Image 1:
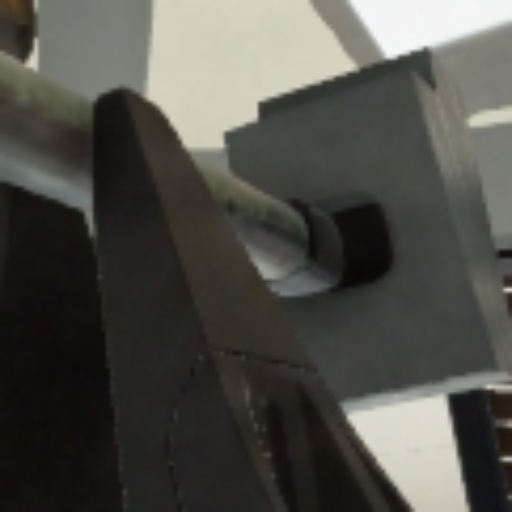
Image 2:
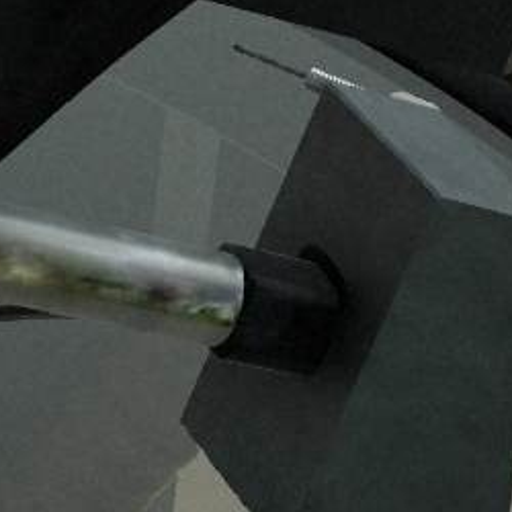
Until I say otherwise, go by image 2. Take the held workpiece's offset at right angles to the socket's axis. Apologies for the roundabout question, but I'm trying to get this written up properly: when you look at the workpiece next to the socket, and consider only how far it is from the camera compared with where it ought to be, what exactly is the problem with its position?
It's too close to the camera
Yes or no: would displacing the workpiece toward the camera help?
No
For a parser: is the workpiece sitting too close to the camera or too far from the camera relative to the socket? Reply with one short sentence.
It is too close to the camera.
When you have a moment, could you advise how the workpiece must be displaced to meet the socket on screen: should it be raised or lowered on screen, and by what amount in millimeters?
Raised, 0.7 mm
